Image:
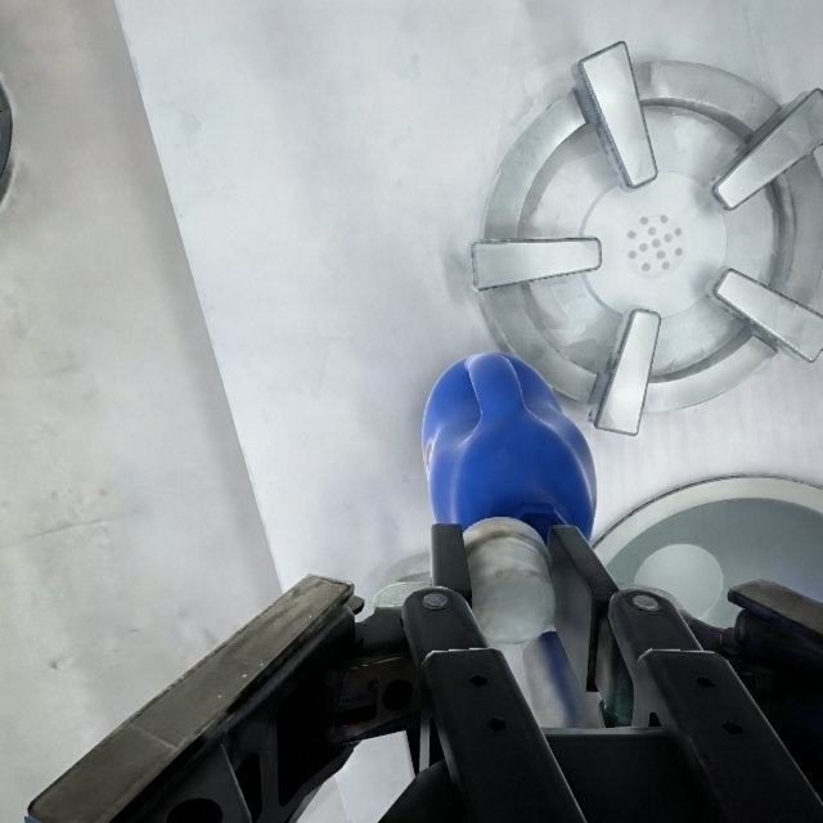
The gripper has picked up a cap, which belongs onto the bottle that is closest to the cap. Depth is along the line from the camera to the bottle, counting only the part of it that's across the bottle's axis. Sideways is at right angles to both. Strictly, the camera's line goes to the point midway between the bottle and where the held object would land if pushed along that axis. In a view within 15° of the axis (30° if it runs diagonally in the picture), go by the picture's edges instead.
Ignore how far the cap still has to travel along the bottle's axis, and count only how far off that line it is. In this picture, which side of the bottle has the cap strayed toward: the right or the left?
It has strayed toward the left.
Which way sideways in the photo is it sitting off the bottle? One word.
left
